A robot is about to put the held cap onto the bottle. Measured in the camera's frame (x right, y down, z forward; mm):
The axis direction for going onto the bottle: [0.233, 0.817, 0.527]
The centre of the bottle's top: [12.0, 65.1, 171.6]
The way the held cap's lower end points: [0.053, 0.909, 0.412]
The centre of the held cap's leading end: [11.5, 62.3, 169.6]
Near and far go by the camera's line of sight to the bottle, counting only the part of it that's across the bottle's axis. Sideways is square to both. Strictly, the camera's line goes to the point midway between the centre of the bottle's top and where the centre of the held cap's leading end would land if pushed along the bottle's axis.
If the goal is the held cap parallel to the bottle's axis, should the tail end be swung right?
no
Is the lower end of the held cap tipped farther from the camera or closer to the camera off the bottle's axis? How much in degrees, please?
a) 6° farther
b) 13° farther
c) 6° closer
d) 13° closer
c
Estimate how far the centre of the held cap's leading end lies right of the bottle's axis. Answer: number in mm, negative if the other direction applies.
+0.3
